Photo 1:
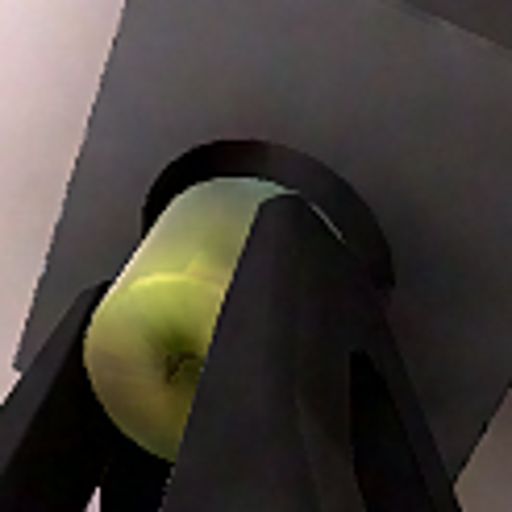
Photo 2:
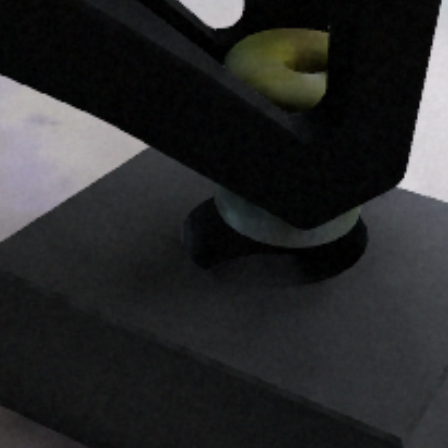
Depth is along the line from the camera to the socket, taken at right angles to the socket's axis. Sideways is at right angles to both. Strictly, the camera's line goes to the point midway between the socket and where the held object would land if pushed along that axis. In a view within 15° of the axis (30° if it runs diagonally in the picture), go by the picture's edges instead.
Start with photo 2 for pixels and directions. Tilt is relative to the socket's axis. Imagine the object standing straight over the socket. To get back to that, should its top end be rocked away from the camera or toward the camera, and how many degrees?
Away from the camera, 5 degrees.

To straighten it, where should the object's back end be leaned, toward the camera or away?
It should be leaned away from the camera.

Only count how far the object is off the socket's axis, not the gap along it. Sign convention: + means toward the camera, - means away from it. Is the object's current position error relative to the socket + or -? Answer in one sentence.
The error is +.

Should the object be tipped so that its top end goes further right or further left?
left

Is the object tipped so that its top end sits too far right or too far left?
right

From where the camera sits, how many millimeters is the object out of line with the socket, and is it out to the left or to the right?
1.5 mm, to the right

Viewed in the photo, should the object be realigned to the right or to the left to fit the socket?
Left
